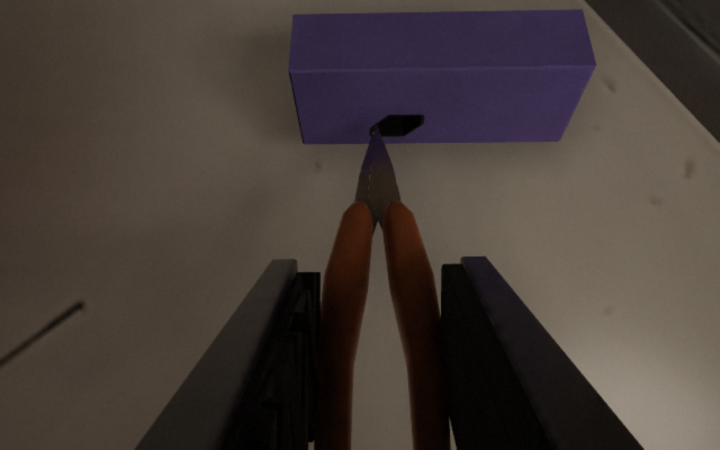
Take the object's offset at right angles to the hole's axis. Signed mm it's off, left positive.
4.7 mm
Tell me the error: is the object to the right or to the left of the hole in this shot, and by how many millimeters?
To the left, 4.7 millimeters
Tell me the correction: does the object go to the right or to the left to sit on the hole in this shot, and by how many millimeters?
To the right, 4.7 millimeters
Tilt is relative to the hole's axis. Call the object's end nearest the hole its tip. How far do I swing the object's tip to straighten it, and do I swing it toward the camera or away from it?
14°, toward the camera
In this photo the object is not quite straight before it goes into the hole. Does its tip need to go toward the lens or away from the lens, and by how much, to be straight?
Toward the lens, 14°
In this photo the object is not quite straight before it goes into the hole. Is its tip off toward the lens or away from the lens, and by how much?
Away from the lens, 14°
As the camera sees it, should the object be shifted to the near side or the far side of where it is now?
the far side
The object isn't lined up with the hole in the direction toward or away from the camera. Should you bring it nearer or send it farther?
Farther
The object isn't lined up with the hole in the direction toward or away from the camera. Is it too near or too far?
Too near
